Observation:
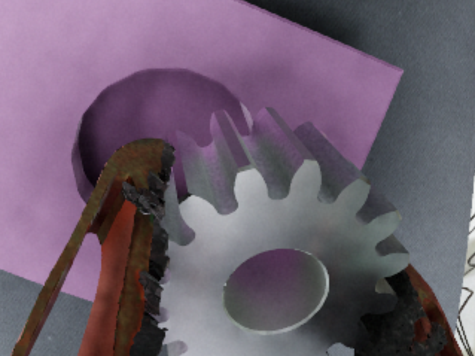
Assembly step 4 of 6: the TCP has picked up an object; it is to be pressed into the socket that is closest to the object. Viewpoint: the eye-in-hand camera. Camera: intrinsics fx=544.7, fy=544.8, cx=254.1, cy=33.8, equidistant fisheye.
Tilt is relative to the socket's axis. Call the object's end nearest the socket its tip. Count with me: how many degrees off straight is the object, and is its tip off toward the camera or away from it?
5 degrees, toward the camera.
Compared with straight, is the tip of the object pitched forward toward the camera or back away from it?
The tip is pitched forward toward the camera.
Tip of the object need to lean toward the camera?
No
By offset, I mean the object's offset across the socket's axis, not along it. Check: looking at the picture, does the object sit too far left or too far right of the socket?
Too far right
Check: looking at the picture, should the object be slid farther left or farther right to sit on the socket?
Farther left
